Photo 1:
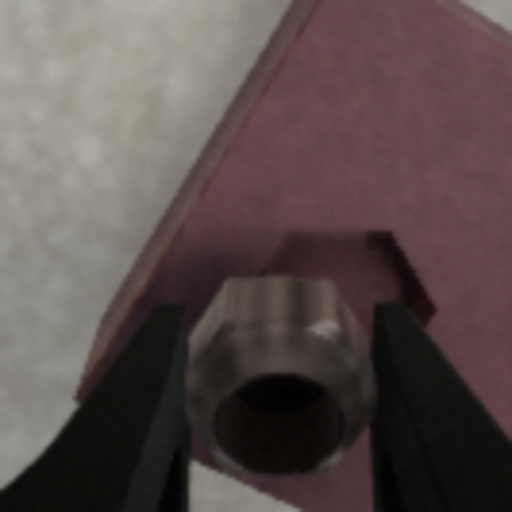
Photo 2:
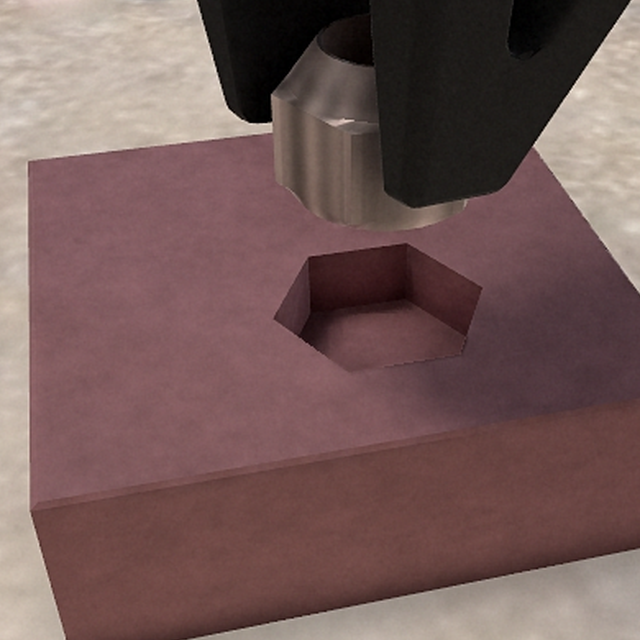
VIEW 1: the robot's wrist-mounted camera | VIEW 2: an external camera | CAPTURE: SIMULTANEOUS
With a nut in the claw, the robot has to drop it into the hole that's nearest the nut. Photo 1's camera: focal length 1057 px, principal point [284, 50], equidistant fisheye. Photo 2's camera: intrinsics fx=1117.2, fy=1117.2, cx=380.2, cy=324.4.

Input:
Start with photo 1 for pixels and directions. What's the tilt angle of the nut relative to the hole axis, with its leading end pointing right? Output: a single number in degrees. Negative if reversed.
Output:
0
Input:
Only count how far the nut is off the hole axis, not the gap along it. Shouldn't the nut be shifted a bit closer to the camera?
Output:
No
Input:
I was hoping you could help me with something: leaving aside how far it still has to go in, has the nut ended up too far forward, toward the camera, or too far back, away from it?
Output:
forward
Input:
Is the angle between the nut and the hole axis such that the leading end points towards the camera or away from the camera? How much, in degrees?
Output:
1 degree towards
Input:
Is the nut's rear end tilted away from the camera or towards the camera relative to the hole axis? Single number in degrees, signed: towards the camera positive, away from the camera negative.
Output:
-1
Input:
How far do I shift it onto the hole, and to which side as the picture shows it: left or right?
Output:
8 mm to the right
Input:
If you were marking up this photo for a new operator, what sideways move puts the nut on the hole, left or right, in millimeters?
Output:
Right, 8 mm
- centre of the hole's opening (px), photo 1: [338, 310]
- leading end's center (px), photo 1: [278, 348]
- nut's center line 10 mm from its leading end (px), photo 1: [278, 396]
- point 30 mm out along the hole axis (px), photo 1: [350, 433]
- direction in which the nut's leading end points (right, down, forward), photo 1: [-0.01, -0.25, 0.97]
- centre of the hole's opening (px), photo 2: [379, 302]
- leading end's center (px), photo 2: [382, 182]
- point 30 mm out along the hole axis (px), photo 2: [380, 79]
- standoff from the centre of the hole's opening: 24 mm
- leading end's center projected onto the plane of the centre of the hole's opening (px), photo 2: [381, 360]
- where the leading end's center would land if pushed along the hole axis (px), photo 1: [279, 260]
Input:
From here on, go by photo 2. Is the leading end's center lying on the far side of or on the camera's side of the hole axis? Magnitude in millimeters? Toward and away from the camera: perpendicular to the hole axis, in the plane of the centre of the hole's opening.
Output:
11 mm to the camera's side
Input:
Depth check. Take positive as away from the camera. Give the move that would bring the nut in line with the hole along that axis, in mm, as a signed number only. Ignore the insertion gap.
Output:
+11
